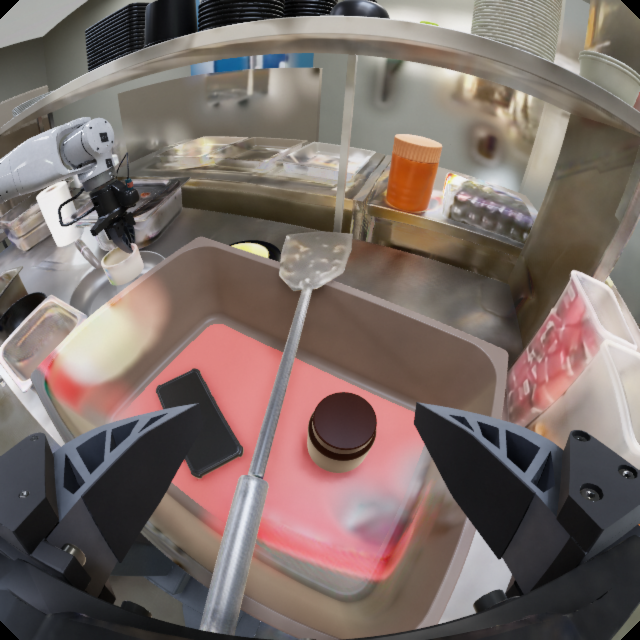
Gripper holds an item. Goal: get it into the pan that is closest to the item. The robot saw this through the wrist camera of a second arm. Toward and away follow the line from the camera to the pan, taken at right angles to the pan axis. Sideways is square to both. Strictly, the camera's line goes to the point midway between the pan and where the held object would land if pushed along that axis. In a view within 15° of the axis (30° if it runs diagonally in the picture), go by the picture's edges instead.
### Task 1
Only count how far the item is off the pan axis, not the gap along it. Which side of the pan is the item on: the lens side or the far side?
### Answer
the far side
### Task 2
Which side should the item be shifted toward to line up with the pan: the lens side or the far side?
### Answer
the lens side
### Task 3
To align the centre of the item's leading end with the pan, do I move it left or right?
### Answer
Left
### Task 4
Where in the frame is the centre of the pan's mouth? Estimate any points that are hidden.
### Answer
[116, 283]
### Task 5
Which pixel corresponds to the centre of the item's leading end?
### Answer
[126, 272]
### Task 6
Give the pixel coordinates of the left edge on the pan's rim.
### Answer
[69, 308]
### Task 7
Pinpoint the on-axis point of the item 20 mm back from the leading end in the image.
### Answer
[123, 265]
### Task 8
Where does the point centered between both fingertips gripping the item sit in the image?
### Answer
[132, 253]
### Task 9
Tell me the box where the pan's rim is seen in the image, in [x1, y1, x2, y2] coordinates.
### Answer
[69, 251, 167, 324]
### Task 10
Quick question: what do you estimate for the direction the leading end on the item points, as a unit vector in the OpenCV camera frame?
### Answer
[0.01, 0.71, 0.71]
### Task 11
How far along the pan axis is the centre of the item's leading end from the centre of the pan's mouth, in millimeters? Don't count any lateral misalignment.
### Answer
Unclear from this far: probably 0 to 50 mm. A closer look would help.
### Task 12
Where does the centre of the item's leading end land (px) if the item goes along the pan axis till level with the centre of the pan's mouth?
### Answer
[127, 274]
